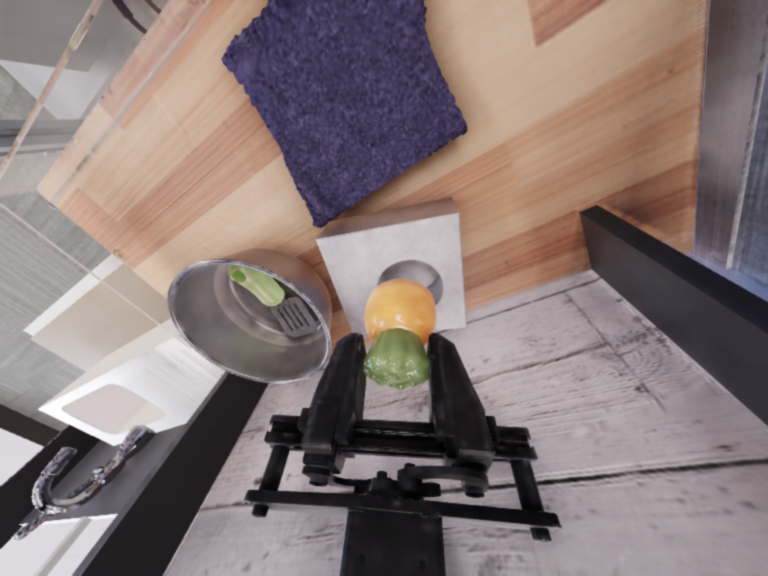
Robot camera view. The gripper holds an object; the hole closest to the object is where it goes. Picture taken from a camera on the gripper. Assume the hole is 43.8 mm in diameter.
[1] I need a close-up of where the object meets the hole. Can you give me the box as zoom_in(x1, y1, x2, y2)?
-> zoom_in(280, 180, 550, 450)
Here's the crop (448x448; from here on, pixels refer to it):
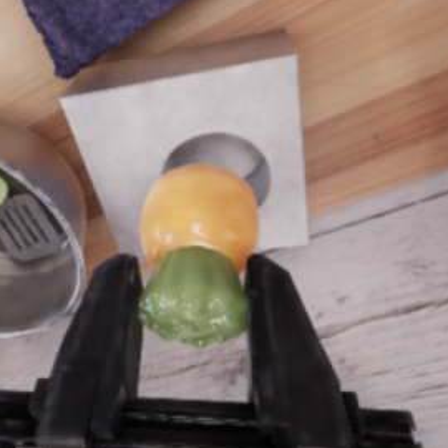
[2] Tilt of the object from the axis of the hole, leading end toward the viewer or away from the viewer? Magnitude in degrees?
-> Toward, 10°
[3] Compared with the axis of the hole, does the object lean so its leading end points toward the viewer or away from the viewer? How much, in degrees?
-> Toward, 10°
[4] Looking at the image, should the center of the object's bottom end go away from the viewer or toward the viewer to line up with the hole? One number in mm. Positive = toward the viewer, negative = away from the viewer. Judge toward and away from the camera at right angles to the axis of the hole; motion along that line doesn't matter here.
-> -6.1
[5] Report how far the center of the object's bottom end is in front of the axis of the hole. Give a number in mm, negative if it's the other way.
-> +6.1
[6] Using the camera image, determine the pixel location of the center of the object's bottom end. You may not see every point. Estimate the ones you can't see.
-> [201, 199]
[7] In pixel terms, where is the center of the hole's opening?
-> [215, 182]
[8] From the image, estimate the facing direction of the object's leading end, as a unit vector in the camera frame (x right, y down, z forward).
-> [0.09, -0.69, 0.72]
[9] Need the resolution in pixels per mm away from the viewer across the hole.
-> 2.1
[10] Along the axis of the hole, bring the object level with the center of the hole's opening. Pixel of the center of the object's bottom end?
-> [203, 168]
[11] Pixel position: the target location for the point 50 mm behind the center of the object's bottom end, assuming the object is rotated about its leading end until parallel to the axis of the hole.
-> [193, 318]
